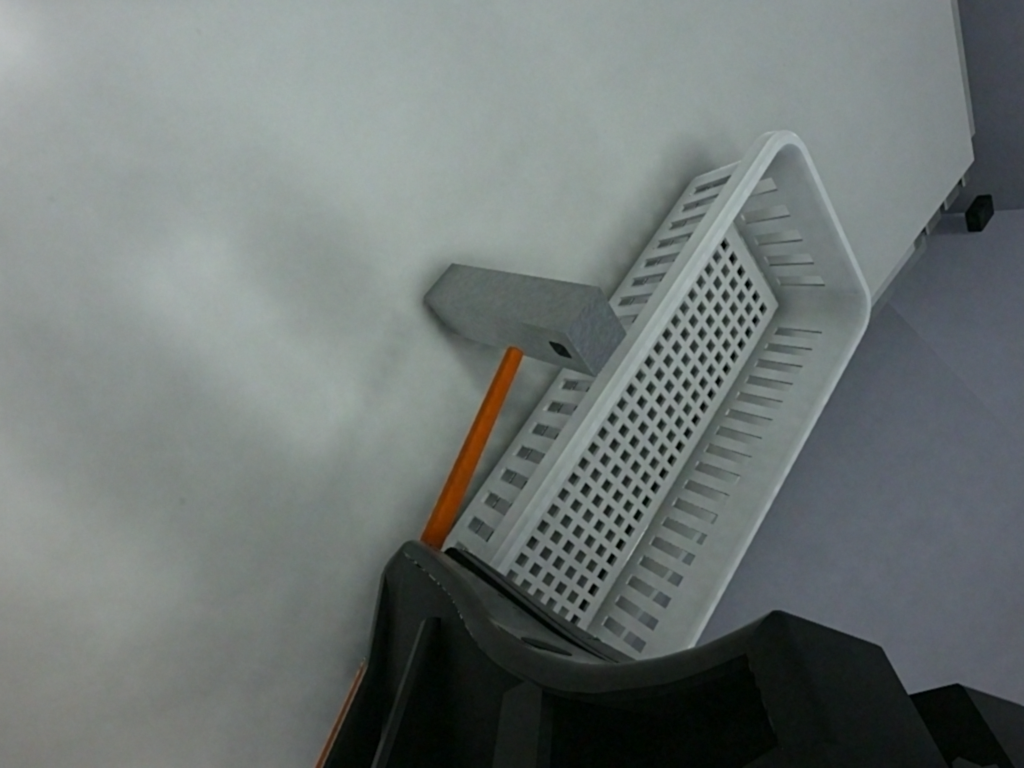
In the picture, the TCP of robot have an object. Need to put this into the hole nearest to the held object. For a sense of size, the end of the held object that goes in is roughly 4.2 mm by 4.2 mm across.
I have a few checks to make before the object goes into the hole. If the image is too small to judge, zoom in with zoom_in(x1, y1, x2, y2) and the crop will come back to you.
zoom_in(440, 220, 660, 440)
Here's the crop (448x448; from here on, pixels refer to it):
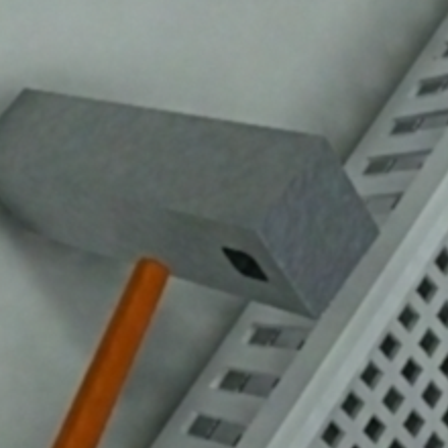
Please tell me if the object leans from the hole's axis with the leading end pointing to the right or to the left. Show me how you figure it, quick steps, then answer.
Leading end at (155,263)
20 mm back along its center line: (93,404)
If it were straight, that would be at (62,382)
The difference has a component of 37.3 px to the right
At about 7.91 px/mm, that's 37.3 / 7.91 = 4.7 mm
Its rear end leans asin(4.7 / 20) = 14° that way, so its leading end points to the left
Final answer: left
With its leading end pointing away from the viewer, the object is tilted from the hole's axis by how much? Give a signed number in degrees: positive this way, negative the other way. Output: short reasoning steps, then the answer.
If it were straight, the object would be seen about 72° from end-on
It's seen about 79° from end-on
Its rear end leans 79 - 72 = 7° away from the viewer, so its leading end points toward the viewer
Final answer: -7
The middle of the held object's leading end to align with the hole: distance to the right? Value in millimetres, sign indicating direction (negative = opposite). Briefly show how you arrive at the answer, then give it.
Leading end at (155,263), hole at (245,264)
Gap along the axis ≈ 6.1 mm
Pushed straight in, it lands at (182,228)
Its miss has a component of 71.5 px to the left
Scale that way ≈ 7.71 px/mm
Offset = 71.5 / 7.71 = 9.3 mm
Final answer: 9.3
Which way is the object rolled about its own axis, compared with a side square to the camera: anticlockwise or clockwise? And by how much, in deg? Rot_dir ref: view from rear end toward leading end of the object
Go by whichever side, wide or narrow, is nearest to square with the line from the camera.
Hard to tell from this view: probably between 36° clockwise and 6° clockwise. I'd look again from closer, or from another side.
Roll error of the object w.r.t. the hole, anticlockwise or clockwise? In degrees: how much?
Unclear from this view: somewhere between 2° clockwise and 28° anticlockwise. A closer look or another angle would help.
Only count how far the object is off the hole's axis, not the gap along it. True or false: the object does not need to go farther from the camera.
True
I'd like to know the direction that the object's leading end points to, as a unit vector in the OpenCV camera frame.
[0.40, -0.91, 0.13]
